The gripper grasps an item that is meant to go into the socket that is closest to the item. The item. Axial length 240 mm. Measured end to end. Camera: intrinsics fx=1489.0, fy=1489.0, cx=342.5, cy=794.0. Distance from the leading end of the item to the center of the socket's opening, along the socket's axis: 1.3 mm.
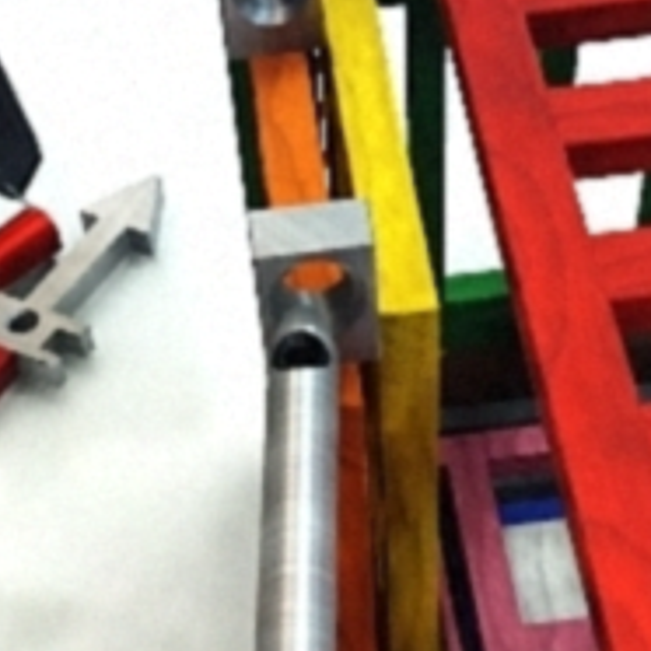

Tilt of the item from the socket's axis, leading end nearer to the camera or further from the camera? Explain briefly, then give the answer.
If it were straight, the item would be seen about 41° from end-on
It's seen about 38° from end-on
Its rear end leans 41 - 38 = 3° nearer to the camera, so its leading end points further from the camera
Final answer: Further
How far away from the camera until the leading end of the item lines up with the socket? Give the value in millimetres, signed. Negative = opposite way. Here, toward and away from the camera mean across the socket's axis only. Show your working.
Leading end at (304, 319), socket at (318, 299)
Gap along the axis ≈ 1.3 mm
Pushed straight in, it lands at (303, 312)
Its miss has a component of 10.4 px further from the camera
Scale that way ≈ 6.91 px/mm
Offset = 10.4 / 6.91 = 1.5 mm
Final answer: -1.5
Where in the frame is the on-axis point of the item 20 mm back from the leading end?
(300, 439)
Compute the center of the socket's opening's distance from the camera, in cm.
18.2 cm
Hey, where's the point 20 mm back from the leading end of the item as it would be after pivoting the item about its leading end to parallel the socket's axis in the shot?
(321, 444)
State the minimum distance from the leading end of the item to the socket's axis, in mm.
2.4
